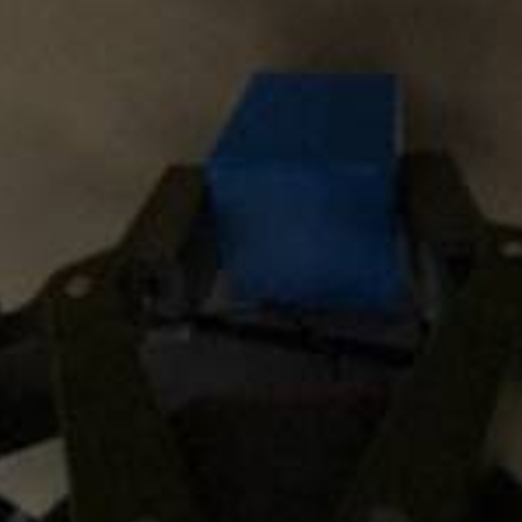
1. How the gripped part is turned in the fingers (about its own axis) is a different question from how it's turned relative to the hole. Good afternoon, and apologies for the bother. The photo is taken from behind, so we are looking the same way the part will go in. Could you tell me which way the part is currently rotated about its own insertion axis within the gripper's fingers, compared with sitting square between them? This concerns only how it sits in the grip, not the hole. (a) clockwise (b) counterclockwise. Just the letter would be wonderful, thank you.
a
